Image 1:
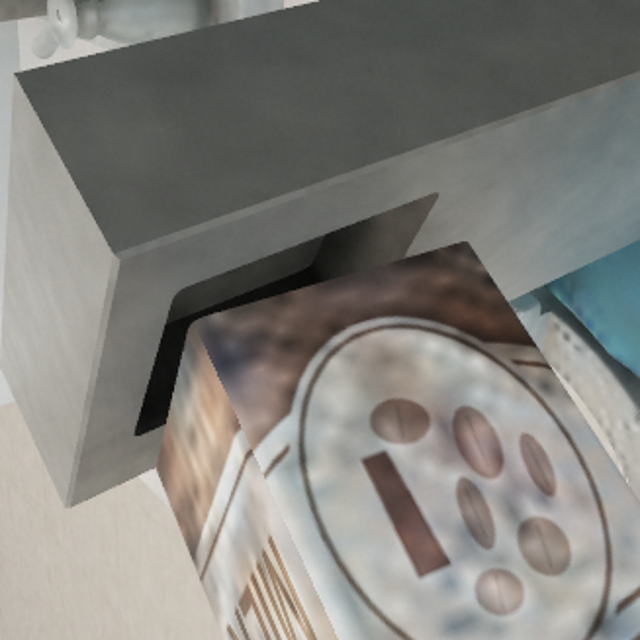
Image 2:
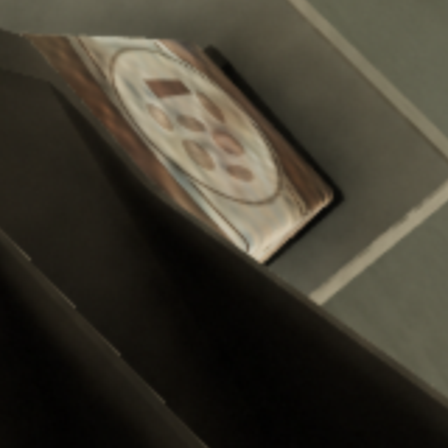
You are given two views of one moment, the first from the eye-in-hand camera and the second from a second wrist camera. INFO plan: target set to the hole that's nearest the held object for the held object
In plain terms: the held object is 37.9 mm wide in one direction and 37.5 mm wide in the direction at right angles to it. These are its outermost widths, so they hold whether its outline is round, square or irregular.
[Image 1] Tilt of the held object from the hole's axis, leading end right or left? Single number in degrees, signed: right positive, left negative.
4
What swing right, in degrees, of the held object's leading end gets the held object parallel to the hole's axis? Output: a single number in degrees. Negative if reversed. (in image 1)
-4
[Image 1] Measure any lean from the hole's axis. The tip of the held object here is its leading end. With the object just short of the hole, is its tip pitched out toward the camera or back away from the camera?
Back away from the camera
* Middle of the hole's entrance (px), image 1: x=281, y=318
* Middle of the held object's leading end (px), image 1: x=306, y=361
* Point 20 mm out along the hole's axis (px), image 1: x=363, y=450
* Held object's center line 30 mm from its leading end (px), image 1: x=420, y=581
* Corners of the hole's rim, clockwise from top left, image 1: x=174, y=291, x=442, y=189, x=356, y=338, x=132, y=439
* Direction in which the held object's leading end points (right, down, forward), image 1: [-0.43, -0.73, 0.52]
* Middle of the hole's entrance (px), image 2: x=204, y=179
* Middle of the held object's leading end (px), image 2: x=191, y=178
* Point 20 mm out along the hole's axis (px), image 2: x=155, y=180
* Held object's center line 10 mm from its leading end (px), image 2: x=168, y=186
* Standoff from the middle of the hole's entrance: 7 mm
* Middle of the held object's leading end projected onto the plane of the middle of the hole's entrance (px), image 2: x=206, y=178
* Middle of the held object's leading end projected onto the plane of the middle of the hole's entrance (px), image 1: x=281, y=320
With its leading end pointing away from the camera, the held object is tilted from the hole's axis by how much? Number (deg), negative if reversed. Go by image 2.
1
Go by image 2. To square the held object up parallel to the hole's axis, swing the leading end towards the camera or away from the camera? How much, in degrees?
Towards, 1°
